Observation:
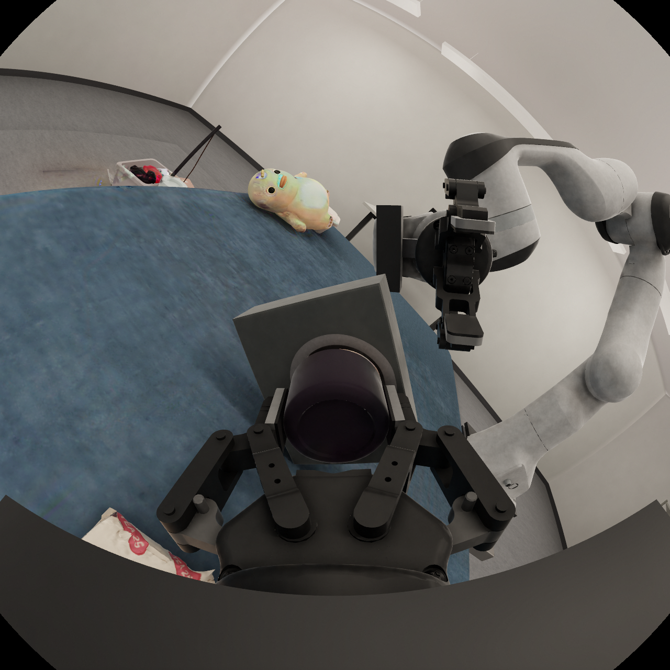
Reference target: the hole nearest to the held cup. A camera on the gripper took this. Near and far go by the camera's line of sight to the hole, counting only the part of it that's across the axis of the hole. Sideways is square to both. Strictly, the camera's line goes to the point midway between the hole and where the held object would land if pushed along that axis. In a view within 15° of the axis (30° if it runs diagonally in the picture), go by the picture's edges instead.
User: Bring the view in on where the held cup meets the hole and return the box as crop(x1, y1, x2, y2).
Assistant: crop(260, 280, 440, 460)
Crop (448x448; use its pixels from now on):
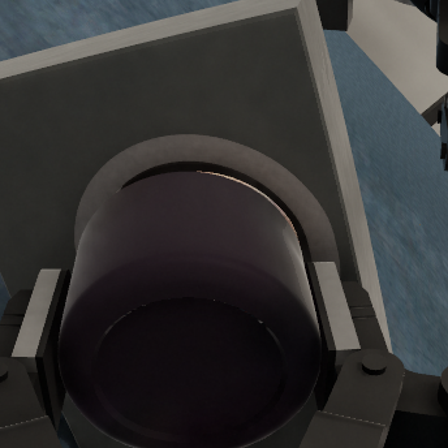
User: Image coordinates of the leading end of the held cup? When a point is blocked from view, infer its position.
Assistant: [191, 269]
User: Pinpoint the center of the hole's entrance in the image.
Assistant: [202, 262]
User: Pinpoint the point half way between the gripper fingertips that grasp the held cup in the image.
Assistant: [188, 303]
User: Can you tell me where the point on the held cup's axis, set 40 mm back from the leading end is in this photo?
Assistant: [190, 368]
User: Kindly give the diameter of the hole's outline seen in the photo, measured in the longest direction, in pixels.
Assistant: 221 px
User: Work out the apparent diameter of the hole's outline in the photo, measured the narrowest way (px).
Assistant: 181 px
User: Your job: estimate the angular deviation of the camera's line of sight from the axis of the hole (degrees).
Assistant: 33.9°
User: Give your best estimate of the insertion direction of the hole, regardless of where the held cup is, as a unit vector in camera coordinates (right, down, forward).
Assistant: [0.26, -0.36, 0.90]
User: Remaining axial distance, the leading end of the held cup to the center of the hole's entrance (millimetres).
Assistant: 10.7 mm
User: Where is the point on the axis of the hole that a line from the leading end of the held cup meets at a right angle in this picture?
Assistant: [192, 283]
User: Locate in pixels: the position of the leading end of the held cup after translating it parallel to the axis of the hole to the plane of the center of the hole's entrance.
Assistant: [201, 249]
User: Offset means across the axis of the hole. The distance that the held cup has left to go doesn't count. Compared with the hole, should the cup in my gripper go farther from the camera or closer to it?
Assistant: It should go farther from the camera.
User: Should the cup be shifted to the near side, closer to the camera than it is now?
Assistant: No
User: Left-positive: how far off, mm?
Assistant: 2.0 mm
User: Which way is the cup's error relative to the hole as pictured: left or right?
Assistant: Left
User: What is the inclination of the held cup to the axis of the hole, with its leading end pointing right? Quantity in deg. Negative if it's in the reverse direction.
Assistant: -13.7
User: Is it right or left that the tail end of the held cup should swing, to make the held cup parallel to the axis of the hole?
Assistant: left
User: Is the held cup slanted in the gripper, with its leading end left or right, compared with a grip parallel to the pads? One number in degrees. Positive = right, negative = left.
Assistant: 0.0
